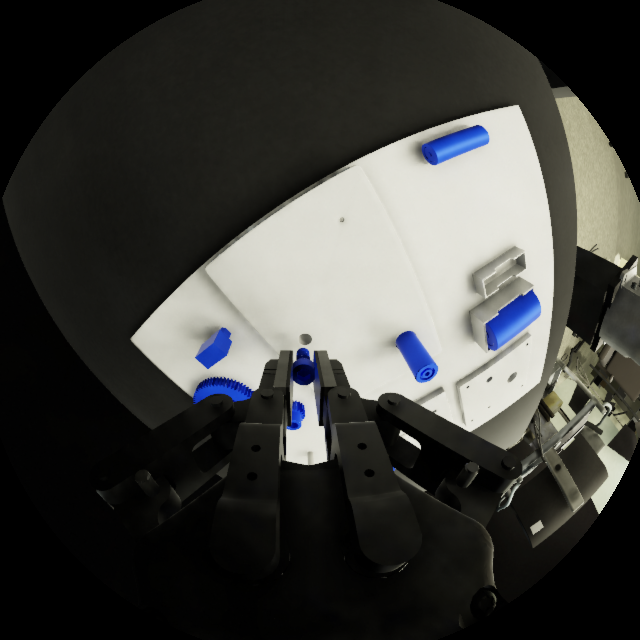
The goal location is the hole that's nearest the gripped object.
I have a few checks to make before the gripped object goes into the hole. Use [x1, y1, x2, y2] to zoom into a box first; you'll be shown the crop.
[230, 300, 330, 400]
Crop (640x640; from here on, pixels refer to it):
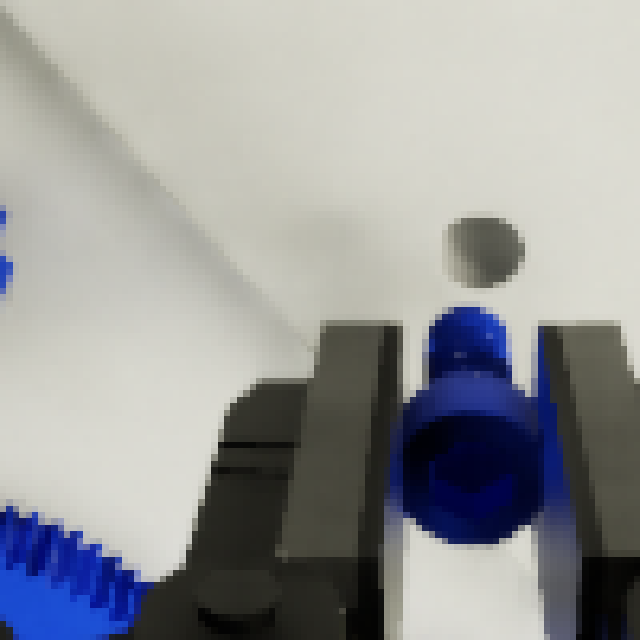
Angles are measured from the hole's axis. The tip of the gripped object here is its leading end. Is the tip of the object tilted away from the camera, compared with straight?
Yes
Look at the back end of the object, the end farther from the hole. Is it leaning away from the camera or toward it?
Toward it
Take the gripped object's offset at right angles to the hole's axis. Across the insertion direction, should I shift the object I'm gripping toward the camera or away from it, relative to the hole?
I should shift it toward the camera.
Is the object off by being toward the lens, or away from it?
Away from the lens, 3.1 mm.
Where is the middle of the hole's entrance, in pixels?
(479, 253)
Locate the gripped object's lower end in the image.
(467, 342)
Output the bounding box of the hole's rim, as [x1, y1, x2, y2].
[435, 216, 523, 288]
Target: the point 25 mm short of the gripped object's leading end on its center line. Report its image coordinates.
(471, 462)
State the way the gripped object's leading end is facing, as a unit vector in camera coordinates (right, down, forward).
[-0.08, -0.26, 0.96]
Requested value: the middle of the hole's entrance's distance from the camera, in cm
15.5 cm
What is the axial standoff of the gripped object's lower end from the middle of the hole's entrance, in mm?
10.8 mm
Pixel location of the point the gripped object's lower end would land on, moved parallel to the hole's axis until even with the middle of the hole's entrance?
(464, 278)
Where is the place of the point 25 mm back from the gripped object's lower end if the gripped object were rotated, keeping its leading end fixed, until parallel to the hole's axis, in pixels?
(474, 522)
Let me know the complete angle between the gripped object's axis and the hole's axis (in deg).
15°
